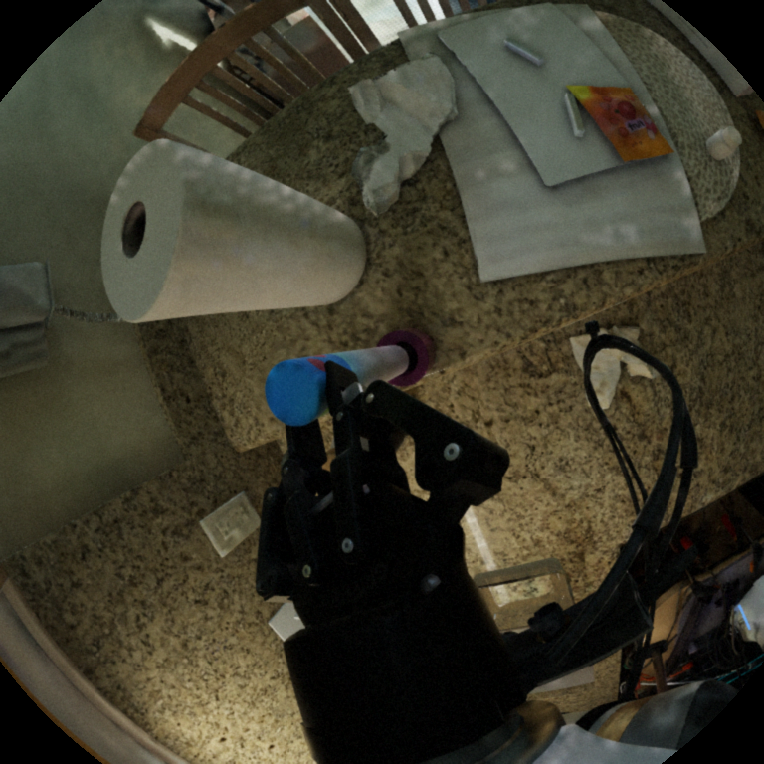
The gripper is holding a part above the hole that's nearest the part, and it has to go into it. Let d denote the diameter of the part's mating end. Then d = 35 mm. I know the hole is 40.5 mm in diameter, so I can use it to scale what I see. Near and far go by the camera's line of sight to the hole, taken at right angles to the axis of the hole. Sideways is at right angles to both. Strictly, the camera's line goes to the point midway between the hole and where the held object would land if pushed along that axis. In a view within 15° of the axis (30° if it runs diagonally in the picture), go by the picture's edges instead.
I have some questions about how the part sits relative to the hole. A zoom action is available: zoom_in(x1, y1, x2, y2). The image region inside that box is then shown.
zoom_in(350, 290, 470, 410)
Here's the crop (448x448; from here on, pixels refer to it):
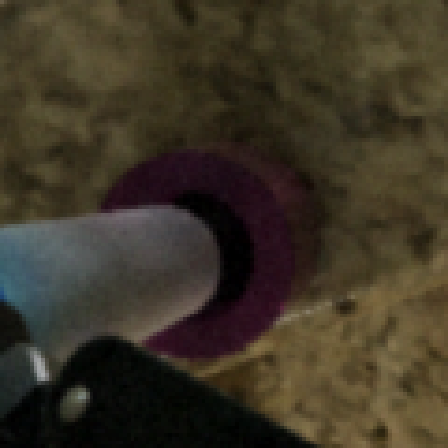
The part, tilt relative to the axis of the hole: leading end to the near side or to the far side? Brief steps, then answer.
If it were straight, the part would be seen about 20° from end-on
It's seen about 15° from end-on
Its tail end leans 20 - 15 = 5° to the near side, so its leading end points to the far side
=> Far side
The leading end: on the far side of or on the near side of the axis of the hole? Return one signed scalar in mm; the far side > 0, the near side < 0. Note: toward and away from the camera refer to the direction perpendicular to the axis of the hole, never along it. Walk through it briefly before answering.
Leading end at (165,262), hole at (189,257)
Gap along the axis ≈ 5.1 mm
Pushed straight in, it lands at (170,260)
Its miss has a component of 17.9 px to the far side
Scale that way ≈ 3.1 px/mm
Offset = 17.9 / 3.1 = 5.8 mm
=> 5.8
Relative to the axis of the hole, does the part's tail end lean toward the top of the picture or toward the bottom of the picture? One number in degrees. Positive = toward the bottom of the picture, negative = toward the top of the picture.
-2
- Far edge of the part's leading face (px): (117,288)
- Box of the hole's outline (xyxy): [127, 190, 253, 322]
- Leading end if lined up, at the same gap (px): (184,259)
